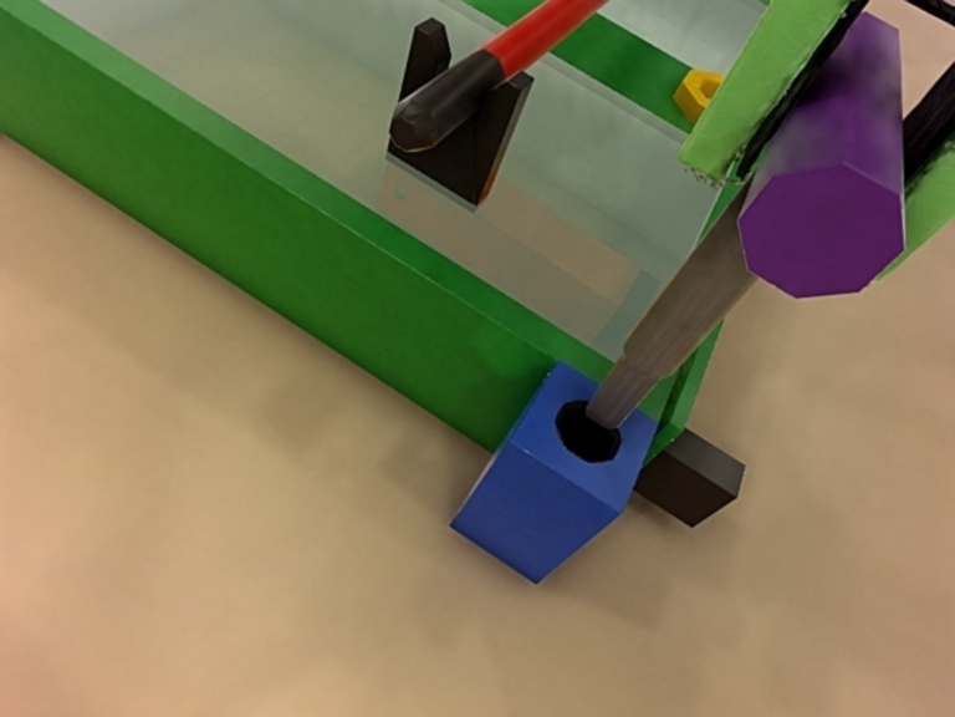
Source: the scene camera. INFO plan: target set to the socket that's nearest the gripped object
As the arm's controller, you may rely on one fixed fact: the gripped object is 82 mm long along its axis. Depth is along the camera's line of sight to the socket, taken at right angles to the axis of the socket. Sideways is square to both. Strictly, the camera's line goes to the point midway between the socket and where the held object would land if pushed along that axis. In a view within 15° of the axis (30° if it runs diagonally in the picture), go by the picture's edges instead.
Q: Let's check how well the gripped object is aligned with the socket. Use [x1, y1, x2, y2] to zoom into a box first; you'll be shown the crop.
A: [500, 320, 680, 500]
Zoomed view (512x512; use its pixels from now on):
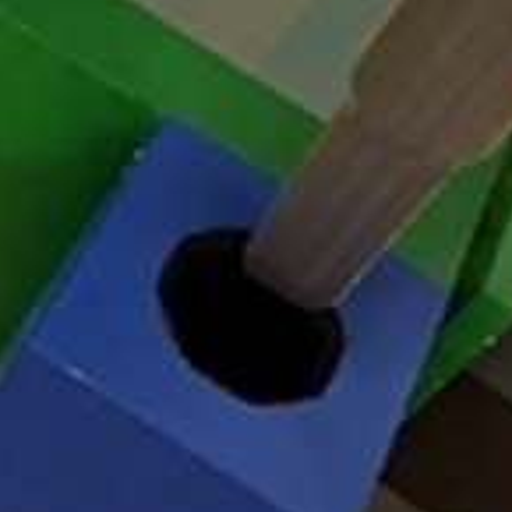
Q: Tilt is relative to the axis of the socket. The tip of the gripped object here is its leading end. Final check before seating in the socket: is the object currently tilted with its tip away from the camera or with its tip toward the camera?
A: It is tilted with its tip 3° toward the camera.
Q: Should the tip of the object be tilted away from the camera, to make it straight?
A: Yes
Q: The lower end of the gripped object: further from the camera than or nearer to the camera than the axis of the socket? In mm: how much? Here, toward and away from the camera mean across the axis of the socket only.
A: Further, 4.4 mm
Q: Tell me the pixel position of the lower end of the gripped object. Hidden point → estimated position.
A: (286, 268)
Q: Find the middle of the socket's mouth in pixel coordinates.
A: (251, 314)
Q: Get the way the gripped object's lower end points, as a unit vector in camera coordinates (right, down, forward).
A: [-0.31, 0.61, 0.73]
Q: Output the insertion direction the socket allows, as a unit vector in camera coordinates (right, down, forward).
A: [-0.29, 0.57, 0.77]
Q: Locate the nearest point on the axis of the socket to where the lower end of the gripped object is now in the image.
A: (261, 302)
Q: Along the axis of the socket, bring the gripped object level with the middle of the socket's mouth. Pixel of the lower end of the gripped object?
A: (276, 279)
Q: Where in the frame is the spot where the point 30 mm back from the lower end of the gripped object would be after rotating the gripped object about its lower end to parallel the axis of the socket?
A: (485, 40)
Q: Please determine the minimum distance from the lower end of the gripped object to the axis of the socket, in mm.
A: 4.5 mm
